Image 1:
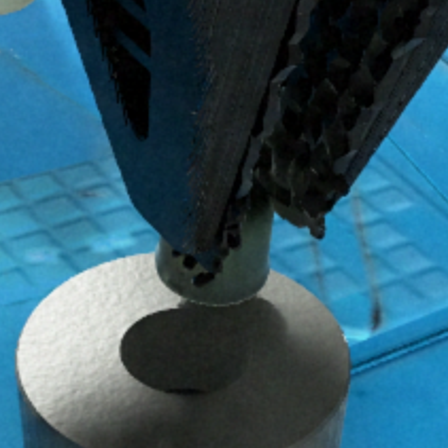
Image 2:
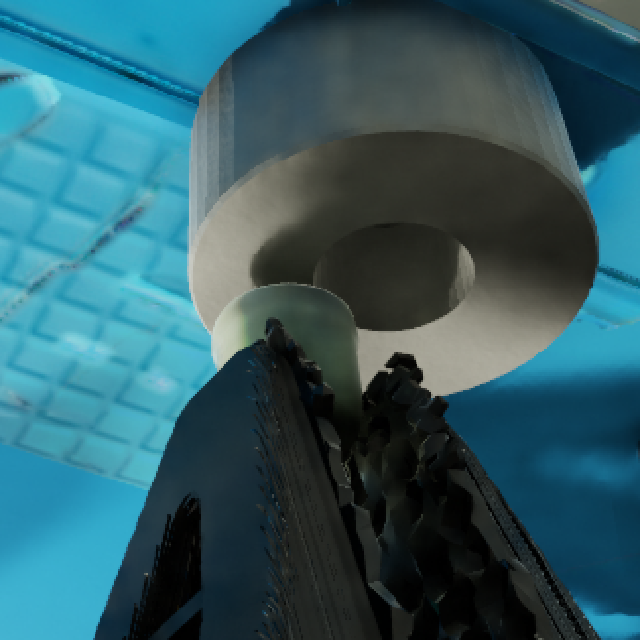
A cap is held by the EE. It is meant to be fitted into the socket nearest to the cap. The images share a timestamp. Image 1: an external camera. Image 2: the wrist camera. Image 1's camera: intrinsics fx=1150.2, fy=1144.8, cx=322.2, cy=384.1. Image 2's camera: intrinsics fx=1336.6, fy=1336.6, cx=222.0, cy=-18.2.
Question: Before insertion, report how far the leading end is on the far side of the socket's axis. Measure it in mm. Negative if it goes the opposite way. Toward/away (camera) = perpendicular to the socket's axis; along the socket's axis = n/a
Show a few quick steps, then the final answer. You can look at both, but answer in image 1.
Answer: Image 1: leading end at [212, 266], socket at [186, 349]
Image 2: leading end at [283, 335], socket at [393, 278]
Let g be the gap along the axis, d the offset away from image 1's camera, and s the offset to the right in image 1
s ≈ 3.0 mm
In image 1 it looks 10.9 mm out along the axis: 0.75 g + 0.67 d - 0.01 s = 10.9
In image 2 it looks -11.6 mm across the axis (right is positive): -0.93 d - 0.36 s = -11.6
Solving: g = 4.5 mm, d = 11.3 mm
Answer: +11.3
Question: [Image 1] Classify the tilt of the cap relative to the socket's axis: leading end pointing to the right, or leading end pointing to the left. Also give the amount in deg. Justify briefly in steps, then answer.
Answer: Leading end at [212, 266]
10 mm back along its center line: [218, 206]
If it were straight, that would be at [214, 202]
The difference has a component of 3.8 px to the right
At about 8.12 px/mm, that's 3.8 / 8.12 = 0.5 mm
Its tail end leans asin(0.5 / 10) = 3° that way, so its leading end points to the left
Answer: left, 3°
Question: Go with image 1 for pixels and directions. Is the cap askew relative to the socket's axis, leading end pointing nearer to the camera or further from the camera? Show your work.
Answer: Leading end at [212, 266]
10 mm back along its center line: [218, 206]
If it were straight, that would be at [214, 202]
The difference has a component of 3.3 px nearer to the camera
At about 4.62 px/mm, that's 3.3 / 4.62 = 0.7 mm
Its tail end leans asin(0.7 / 10) = 4° that way, so its leading end points further from the camera
Answer: further
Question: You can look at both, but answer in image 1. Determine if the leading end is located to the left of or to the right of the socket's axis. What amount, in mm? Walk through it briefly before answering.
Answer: Leading end at [212, 266], socket at [186, 349]
Gap along the axis ≈ 4.6 mm
Pushed straight in, it lands at [211, 293]
Its miss has a component of 23.4 px to the right
Scale that way ≈ 7.8 px/mm
Offset = 23.4 / 7.8 = 3.0 mm
Answer: right, 3.0 mm
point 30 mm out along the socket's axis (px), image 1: [190, 142]
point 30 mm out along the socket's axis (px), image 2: [432, 555]
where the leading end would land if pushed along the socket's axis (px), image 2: [282, 300]
